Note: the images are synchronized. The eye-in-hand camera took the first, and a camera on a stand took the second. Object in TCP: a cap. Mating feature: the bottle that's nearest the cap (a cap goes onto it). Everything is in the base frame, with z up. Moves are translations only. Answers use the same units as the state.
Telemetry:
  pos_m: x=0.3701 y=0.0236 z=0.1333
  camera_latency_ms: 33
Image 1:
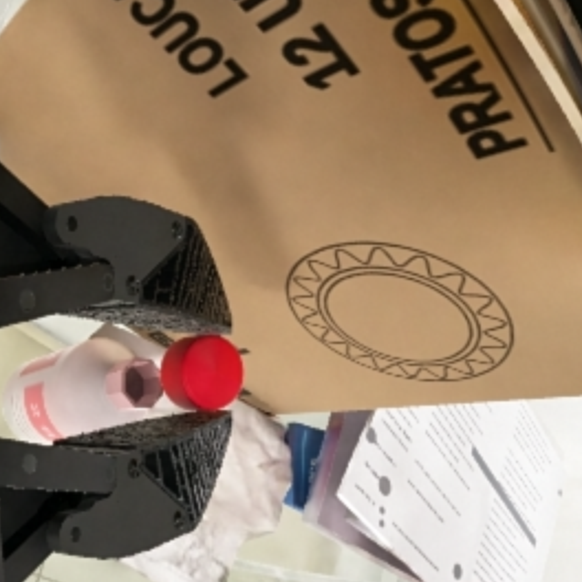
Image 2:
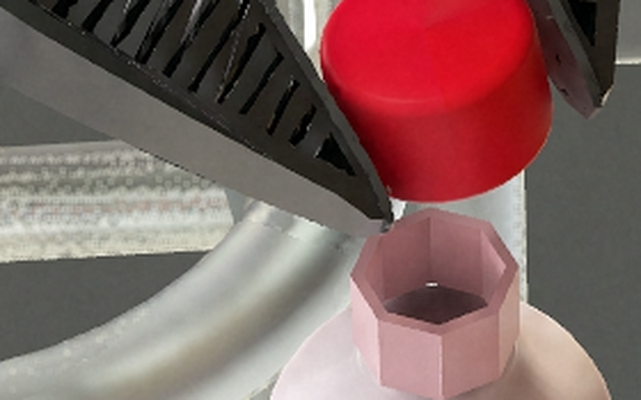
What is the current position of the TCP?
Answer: x=0.3701 y=0.0236 z=0.1333
